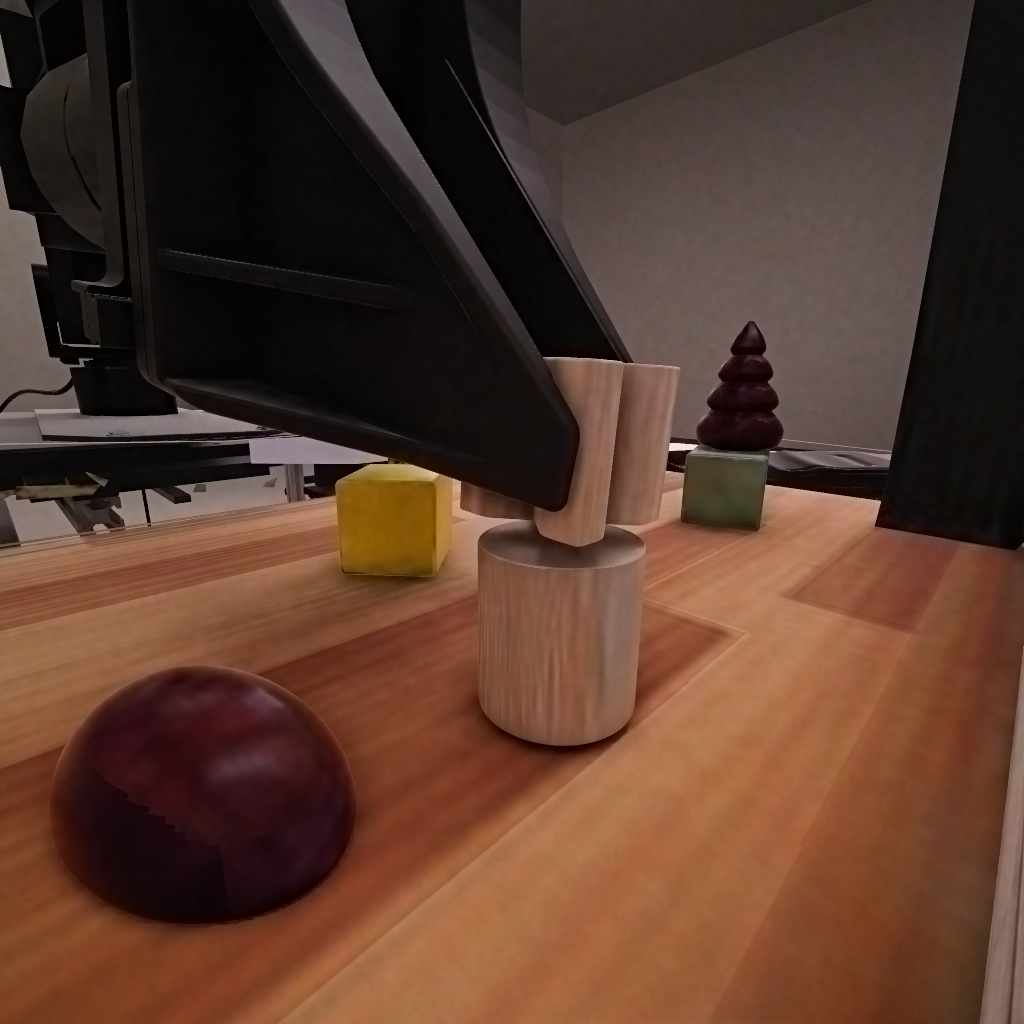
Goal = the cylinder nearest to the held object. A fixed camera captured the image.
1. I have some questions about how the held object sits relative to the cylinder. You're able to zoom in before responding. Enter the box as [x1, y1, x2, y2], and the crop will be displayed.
[340, 310, 710, 680]
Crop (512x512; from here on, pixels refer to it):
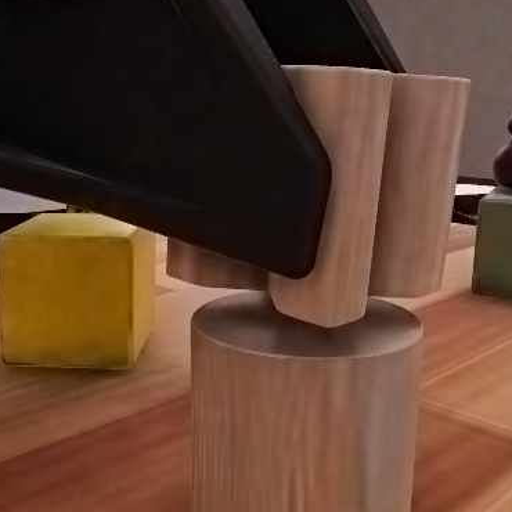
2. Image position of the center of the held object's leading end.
(304, 282)
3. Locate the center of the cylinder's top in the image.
(305, 317)
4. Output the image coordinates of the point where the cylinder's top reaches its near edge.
(304, 357)
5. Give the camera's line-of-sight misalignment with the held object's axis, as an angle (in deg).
75
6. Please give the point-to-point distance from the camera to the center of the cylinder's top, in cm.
9.0 cm
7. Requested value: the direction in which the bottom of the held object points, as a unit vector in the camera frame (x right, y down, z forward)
[-0.07, 0.96, 0.26]
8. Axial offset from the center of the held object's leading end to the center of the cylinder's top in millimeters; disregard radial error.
4 mm
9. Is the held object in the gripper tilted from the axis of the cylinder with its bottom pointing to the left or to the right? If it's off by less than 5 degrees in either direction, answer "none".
none
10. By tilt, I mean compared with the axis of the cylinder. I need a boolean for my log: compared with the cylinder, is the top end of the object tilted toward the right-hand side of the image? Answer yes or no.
yes
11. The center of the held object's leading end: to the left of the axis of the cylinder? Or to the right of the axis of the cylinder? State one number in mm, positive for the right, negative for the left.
0
